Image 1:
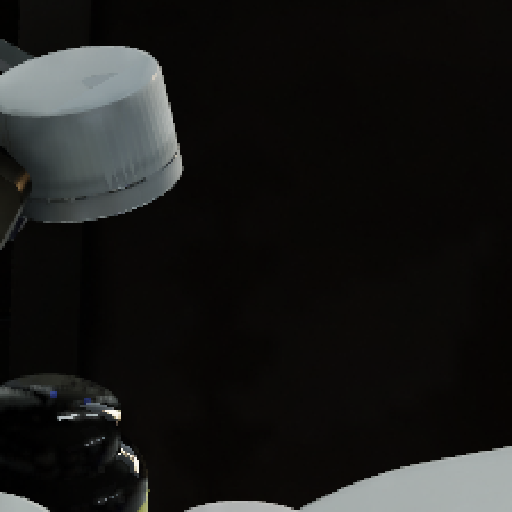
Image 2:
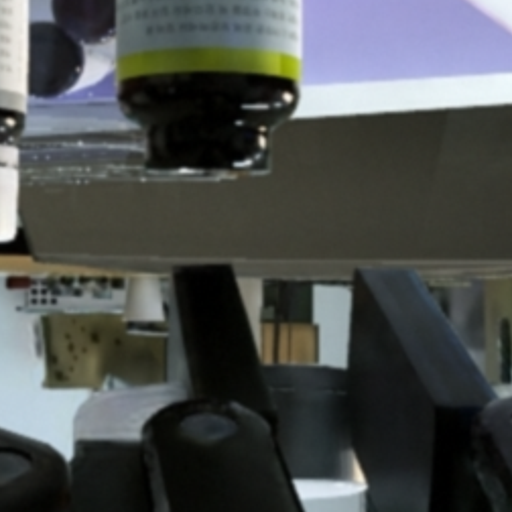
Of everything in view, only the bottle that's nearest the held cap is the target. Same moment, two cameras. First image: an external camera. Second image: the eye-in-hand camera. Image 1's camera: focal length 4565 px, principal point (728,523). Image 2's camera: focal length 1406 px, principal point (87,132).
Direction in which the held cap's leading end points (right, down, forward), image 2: [0.00, -0.94, 0.35]
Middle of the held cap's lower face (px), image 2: (277,379)
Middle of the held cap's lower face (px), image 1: (94,184)
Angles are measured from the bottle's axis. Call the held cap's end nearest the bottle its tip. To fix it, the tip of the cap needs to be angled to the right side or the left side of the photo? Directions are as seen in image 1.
It needs to be angled to the left side.
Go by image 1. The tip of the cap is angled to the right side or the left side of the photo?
It is angled to the right side.
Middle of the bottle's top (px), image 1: (53,407)
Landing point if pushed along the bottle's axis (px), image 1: (86,373)
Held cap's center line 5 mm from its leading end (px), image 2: (279,418)
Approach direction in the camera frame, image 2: [0.01, -0.99, 0.11]
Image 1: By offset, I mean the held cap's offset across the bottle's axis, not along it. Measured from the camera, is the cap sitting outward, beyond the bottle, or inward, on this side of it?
Outward
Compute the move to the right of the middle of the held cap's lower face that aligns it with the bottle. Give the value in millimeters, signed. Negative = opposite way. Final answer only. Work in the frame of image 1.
-3.9
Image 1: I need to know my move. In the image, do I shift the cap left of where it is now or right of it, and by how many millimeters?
Left of it, 3.9 mm
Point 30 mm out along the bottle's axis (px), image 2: (206,410)
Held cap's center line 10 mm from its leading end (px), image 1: (77,108)
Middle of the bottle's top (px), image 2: (207,171)
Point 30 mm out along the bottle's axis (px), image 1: (61,186)
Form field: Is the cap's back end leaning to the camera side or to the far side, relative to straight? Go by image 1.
The back end leans 4° to the far side.
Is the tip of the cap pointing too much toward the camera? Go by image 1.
Yes
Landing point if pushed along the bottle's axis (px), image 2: (277,173)
